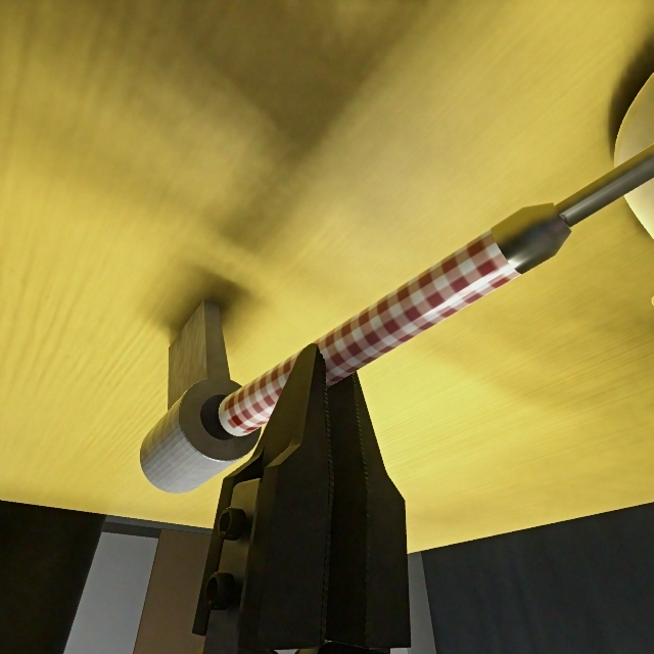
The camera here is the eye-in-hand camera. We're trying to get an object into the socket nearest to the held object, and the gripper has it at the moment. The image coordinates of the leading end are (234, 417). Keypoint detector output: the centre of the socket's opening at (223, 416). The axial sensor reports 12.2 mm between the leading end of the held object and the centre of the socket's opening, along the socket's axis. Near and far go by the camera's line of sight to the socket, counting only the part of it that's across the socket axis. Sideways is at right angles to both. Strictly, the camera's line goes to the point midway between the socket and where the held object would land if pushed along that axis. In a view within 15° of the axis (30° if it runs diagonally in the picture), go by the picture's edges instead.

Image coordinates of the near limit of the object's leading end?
(220, 428)
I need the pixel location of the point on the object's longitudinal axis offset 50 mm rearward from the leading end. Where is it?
(335, 354)
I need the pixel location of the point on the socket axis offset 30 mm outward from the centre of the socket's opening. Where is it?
(265, 381)
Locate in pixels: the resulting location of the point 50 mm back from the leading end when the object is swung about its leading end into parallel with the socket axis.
(323, 344)
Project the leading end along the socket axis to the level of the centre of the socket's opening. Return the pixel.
(219, 429)
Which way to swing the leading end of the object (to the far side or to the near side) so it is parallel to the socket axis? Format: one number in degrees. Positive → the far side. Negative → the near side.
1.3
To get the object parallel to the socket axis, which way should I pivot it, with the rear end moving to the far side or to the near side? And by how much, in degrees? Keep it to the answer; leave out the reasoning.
near side, 1.3°
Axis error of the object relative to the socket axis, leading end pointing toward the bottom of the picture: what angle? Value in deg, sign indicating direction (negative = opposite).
-4.5
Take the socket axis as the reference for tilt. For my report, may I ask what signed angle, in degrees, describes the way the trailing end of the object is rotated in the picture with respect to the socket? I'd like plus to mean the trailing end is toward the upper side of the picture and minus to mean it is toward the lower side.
-4.5°
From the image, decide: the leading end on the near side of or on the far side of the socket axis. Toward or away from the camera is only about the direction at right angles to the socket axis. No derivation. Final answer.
near side
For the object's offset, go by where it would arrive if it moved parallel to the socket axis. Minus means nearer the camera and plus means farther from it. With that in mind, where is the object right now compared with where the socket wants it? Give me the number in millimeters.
-4.6 mm
